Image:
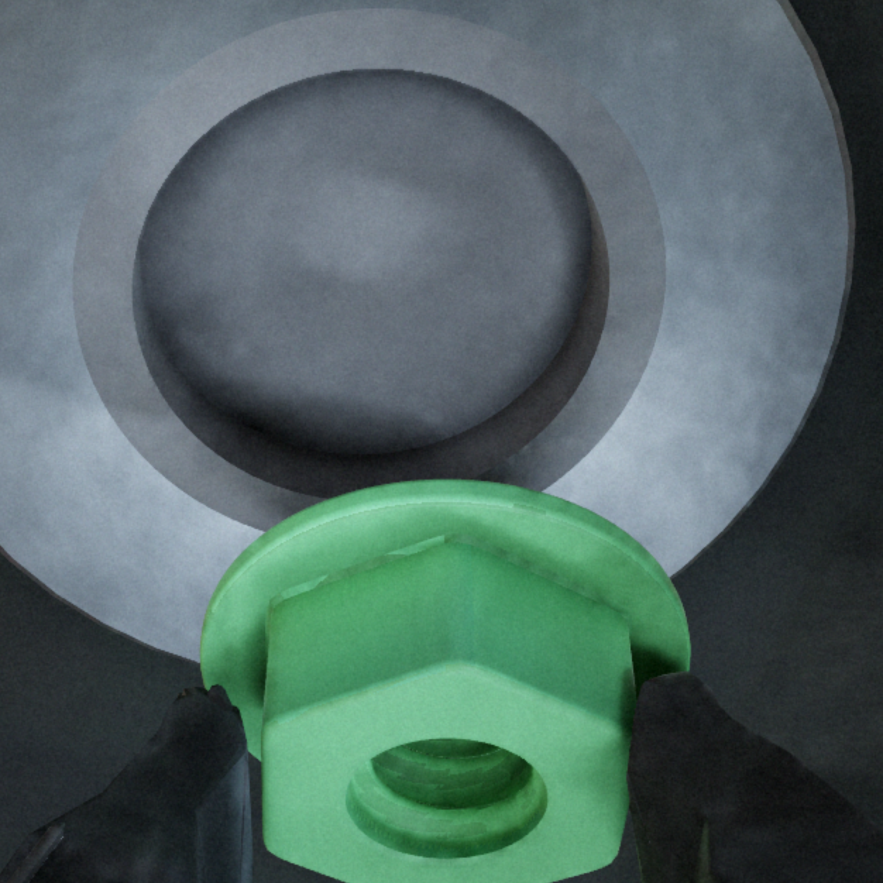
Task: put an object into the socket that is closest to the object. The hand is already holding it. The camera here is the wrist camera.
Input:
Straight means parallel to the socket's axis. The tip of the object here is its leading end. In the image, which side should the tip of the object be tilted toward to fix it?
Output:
Left

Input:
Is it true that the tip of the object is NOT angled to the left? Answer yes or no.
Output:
yes

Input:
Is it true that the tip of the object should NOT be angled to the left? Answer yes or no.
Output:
no

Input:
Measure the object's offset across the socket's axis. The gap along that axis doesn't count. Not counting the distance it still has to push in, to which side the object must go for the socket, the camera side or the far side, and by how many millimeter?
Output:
To the camera side, 17.4 mm.

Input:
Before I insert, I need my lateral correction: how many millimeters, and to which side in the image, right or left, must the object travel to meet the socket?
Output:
1.4 mm, left

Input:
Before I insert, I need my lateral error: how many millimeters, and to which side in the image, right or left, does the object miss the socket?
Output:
1.4 mm, right

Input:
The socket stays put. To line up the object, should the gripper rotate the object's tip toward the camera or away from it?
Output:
Rotate the tip 11.7° away from the camera.

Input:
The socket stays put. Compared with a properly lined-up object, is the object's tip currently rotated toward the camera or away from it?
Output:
The tip is rotated 11.7° toward the camera.

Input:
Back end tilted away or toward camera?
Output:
away
